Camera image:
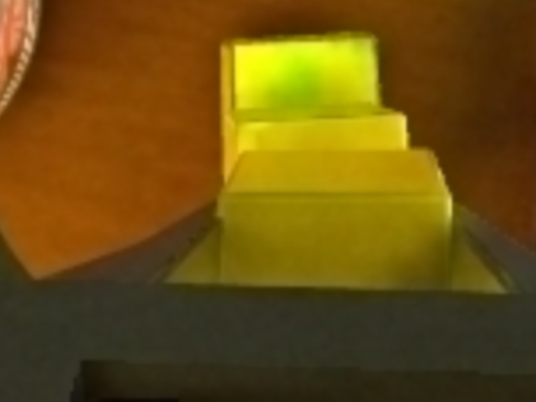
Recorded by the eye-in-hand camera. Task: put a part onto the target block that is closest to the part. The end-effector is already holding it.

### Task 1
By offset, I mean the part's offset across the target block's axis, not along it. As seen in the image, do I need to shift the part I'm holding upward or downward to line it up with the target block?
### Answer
upward
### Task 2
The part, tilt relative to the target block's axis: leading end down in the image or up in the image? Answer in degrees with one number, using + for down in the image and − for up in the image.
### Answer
-5
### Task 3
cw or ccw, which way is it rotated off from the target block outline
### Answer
cw
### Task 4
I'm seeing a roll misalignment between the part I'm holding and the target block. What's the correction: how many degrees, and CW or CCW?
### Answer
2° CCW
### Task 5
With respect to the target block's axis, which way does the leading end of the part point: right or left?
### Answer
Right
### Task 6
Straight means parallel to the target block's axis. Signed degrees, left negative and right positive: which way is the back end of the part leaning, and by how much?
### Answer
-10°
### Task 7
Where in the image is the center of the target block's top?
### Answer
[326, 216]
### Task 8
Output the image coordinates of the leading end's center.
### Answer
[337, 249]
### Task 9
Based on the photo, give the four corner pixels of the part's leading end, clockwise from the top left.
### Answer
[239, 147], [435, 147], [439, 354], [236, 353]
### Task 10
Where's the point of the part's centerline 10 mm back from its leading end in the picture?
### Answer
[337, 269]
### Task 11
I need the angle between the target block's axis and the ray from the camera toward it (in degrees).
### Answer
13
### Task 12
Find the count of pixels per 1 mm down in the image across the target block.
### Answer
6.6
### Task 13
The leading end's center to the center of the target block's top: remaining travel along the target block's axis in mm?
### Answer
Hard to tell from nearly end-on: probably 3 to 23 mm. A look from the side would settle it.
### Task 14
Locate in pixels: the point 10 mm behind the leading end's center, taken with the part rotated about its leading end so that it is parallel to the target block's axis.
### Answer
[349, 262]
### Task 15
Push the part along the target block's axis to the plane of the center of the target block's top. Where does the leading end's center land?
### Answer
[323, 232]
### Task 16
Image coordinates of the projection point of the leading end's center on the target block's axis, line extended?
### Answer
[341, 232]
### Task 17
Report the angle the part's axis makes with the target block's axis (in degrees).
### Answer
11
